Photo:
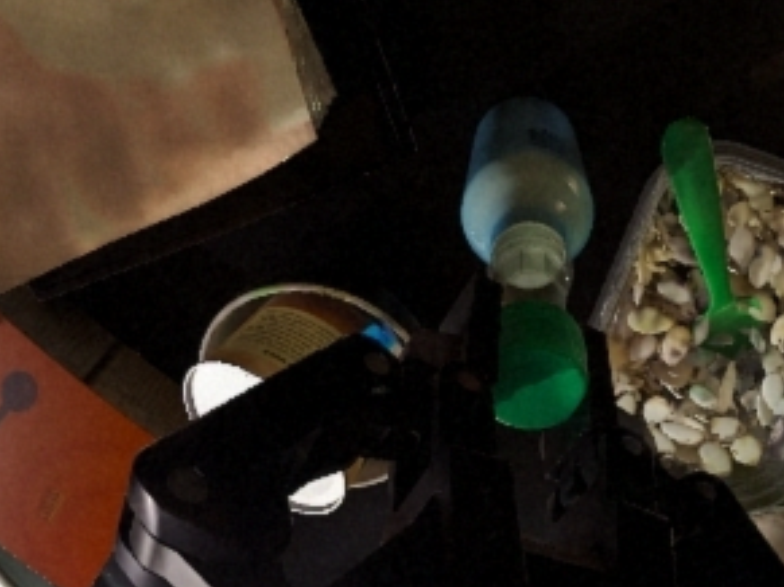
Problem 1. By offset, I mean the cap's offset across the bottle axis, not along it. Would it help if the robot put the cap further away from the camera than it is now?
Yes
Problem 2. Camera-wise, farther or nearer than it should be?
Nearer
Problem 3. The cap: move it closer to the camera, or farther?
Farther
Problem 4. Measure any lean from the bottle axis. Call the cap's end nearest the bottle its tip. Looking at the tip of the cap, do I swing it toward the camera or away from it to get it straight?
Away
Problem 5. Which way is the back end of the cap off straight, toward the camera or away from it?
Away from the camera, by 4.6°.
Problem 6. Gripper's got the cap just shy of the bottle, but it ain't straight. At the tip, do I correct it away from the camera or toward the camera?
Away
